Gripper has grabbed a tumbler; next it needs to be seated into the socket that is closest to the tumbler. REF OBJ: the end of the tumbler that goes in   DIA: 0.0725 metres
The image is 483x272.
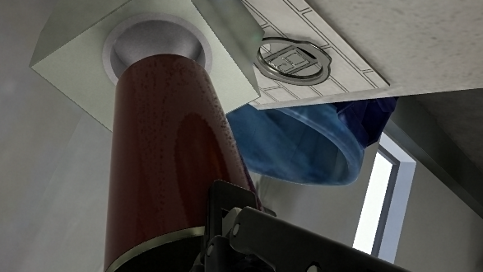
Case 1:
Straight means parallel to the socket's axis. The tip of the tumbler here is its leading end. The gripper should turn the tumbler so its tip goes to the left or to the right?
So the tip goes to the right.

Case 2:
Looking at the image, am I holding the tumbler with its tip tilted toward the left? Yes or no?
Yes
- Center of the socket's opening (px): (158, 62)
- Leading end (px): (164, 92)
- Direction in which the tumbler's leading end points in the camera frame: [-0.21, -0.73, 0.65]
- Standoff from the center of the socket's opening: 36.7 mm
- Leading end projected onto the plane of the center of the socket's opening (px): (164, 62)
